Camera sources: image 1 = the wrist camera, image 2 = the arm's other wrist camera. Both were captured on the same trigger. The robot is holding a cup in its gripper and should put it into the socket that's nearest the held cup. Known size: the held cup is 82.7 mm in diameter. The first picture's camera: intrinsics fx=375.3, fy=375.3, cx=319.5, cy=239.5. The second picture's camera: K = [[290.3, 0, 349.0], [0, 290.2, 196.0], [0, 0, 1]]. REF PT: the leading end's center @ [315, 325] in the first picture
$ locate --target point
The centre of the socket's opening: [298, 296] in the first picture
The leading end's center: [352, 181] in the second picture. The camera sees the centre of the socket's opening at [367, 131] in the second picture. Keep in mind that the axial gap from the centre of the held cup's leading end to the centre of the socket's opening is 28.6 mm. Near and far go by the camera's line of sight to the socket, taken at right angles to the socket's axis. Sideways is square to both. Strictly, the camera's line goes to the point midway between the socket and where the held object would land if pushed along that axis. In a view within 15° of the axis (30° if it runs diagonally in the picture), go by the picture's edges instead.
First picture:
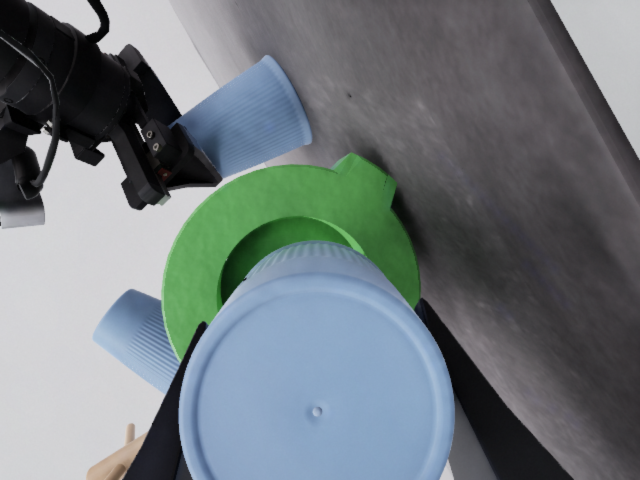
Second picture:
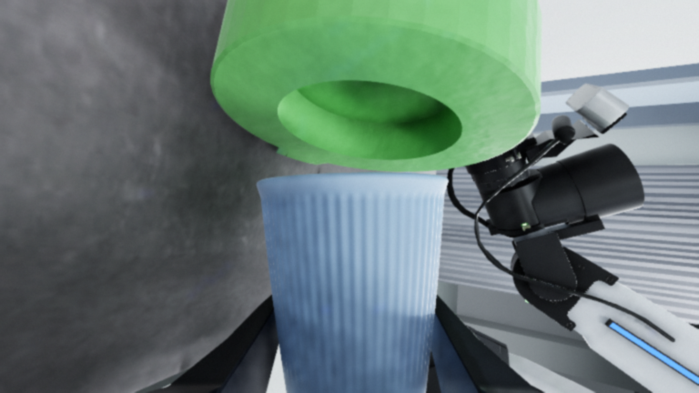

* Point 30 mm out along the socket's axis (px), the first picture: [306, 309]
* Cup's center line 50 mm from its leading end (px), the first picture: [316, 349]
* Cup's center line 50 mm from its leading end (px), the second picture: [353, 292]
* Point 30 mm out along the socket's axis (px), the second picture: [360, 189]
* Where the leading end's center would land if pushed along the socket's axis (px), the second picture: [359, 122]
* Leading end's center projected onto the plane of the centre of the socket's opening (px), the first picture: [307, 310]

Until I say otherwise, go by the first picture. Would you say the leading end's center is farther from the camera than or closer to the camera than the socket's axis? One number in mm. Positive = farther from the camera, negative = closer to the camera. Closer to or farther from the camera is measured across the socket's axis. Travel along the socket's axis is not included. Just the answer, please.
9.8

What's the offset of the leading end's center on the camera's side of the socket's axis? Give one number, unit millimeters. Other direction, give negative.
-9.8

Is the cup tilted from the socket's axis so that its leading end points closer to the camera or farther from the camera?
Farther

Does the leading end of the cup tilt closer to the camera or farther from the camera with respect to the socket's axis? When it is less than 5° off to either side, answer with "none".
Farther

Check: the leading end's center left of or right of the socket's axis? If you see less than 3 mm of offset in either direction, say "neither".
neither

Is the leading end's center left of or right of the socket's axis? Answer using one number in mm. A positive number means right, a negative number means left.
0.3

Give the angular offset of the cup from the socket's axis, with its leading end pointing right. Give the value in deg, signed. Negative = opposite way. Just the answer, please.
4
